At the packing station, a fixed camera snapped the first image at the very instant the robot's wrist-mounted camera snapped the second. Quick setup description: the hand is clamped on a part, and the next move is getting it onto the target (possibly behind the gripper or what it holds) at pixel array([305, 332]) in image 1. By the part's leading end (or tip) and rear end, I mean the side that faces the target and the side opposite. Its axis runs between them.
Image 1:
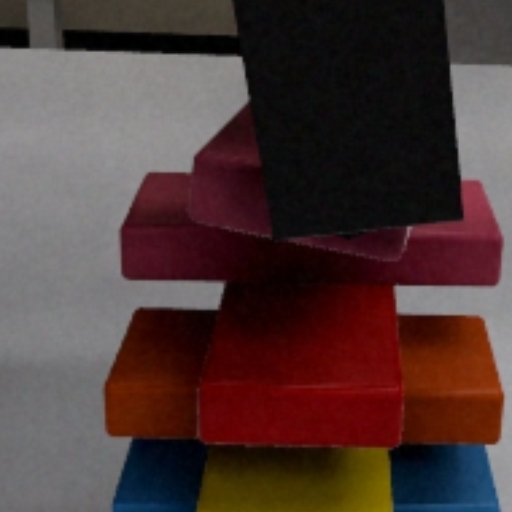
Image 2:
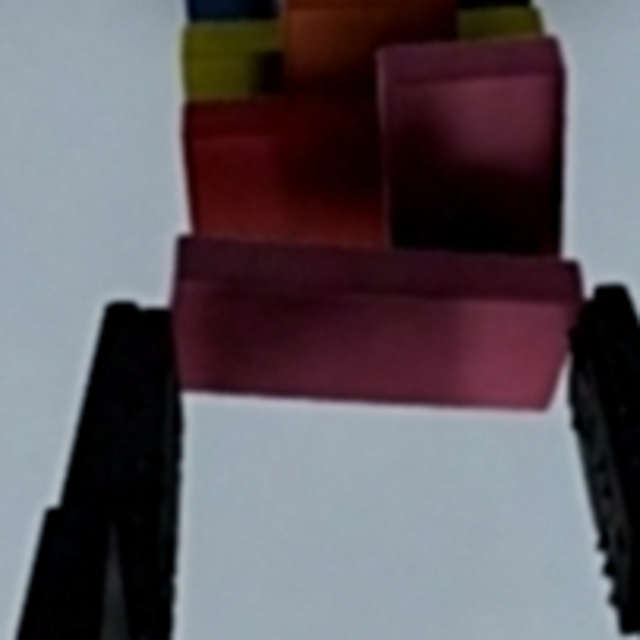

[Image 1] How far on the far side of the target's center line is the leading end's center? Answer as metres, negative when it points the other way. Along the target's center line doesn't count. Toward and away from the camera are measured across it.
+0.0082

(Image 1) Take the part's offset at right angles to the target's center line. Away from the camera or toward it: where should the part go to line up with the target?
Toward it

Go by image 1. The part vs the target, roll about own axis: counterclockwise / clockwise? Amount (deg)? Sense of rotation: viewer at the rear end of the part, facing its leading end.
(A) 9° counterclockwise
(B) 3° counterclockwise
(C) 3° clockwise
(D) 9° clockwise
D

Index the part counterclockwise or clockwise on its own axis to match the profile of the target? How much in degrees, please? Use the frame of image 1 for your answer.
9° counterclockwise

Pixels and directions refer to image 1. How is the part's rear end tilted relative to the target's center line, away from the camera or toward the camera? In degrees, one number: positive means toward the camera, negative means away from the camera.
+1

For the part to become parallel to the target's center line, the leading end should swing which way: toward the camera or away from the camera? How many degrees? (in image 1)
1° toward

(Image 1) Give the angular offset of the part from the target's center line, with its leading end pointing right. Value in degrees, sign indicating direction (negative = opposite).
-6

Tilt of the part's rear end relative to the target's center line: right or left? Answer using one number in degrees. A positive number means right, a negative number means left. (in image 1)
+6

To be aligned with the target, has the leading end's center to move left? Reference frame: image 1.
yes

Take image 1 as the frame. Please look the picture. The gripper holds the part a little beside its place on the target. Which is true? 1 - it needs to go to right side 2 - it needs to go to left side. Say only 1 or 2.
2
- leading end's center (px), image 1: (334, 170)
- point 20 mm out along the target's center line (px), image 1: (309, 148)
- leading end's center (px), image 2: (368, 303)
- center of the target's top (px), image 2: (286, 197)
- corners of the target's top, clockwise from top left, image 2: (177, 133), (386, 124), (389, 257), (191, 266)
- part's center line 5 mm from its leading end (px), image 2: (370, 339)
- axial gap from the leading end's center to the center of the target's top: 0.0151 m
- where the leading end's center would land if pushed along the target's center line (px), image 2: (360, 210)
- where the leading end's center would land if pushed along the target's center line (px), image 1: (331, 299)

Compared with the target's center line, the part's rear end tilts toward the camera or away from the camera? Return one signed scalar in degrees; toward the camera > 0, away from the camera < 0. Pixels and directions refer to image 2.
-6
